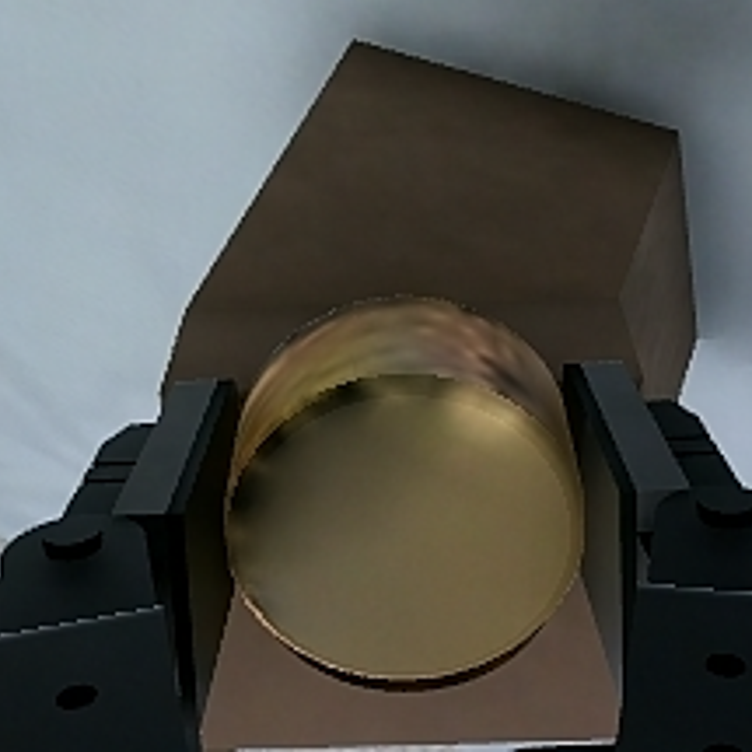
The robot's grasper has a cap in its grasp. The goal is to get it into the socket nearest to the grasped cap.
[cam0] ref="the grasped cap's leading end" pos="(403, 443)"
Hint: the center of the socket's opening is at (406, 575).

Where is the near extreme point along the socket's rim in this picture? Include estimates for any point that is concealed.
(406, 447)
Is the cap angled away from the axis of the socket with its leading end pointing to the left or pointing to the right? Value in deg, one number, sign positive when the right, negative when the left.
-1
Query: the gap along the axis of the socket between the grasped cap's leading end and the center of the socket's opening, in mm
5
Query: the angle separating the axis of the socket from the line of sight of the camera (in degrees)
41
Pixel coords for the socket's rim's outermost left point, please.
(252, 575)
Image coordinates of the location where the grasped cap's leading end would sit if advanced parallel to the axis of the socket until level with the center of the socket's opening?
(403, 417)
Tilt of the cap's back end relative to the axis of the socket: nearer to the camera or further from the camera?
nearer
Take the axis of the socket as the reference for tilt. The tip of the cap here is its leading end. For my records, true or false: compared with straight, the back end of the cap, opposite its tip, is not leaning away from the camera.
True
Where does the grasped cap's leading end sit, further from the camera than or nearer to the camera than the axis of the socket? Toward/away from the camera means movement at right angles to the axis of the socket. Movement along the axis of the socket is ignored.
nearer
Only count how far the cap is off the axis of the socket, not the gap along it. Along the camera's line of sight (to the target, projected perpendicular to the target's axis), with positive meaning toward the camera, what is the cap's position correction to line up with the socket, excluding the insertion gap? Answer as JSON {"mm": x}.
{"mm": -25}
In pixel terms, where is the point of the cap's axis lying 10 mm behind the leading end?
(404, 492)
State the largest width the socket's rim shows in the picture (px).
307
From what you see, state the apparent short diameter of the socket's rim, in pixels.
244
